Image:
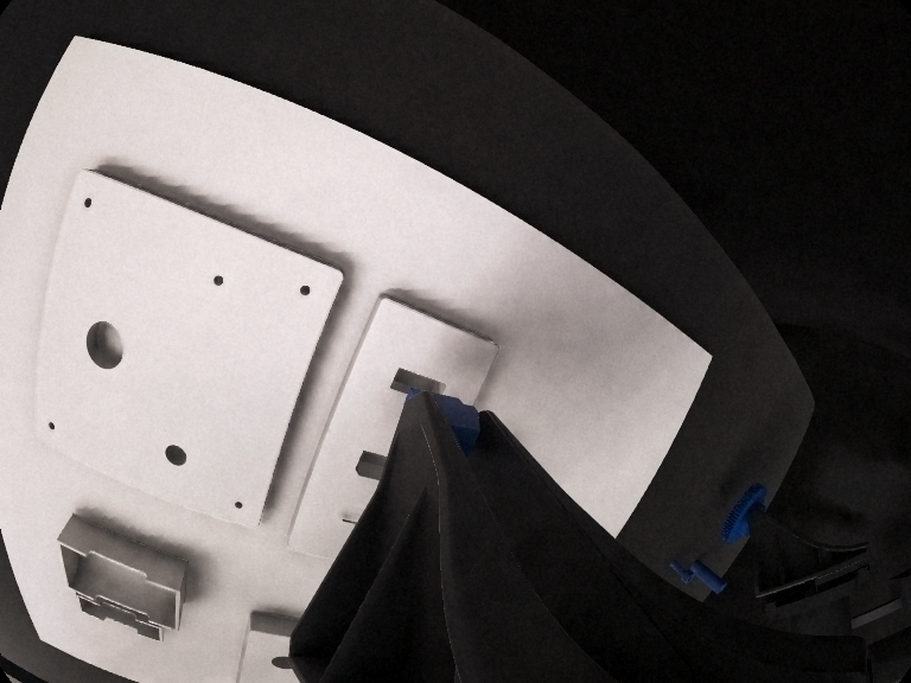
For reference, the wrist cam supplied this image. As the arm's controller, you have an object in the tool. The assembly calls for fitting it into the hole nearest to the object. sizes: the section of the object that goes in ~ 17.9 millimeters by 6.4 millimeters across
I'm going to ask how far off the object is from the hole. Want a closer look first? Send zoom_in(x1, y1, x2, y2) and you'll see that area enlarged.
zoom_in(330, 320, 480, 470)
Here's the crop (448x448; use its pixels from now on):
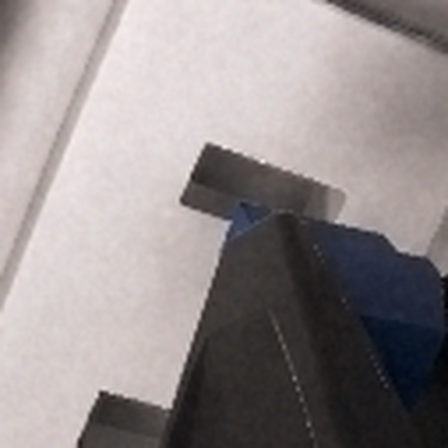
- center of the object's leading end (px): (303, 243)

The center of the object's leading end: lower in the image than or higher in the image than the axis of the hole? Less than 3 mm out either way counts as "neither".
neither

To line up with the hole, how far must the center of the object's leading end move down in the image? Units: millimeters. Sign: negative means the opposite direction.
1.6
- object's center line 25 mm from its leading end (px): (380, 359)
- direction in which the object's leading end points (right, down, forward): [-0.34, -0.29, 0.90]
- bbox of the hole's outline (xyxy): [178, 141, 350, 251]
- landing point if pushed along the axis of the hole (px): (261, 186)

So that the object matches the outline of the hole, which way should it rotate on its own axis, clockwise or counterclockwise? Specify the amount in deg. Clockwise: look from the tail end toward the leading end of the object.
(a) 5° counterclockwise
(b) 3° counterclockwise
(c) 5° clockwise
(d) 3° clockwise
c

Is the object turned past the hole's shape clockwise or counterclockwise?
counterclockwise
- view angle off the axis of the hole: 26°
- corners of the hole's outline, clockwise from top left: (205, 141), (350, 192), (323, 251), (178, 204)

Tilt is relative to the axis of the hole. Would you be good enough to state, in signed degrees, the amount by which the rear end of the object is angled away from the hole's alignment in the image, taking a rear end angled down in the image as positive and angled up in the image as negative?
+2°
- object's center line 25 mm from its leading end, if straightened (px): (381, 350)
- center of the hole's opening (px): (266, 198)
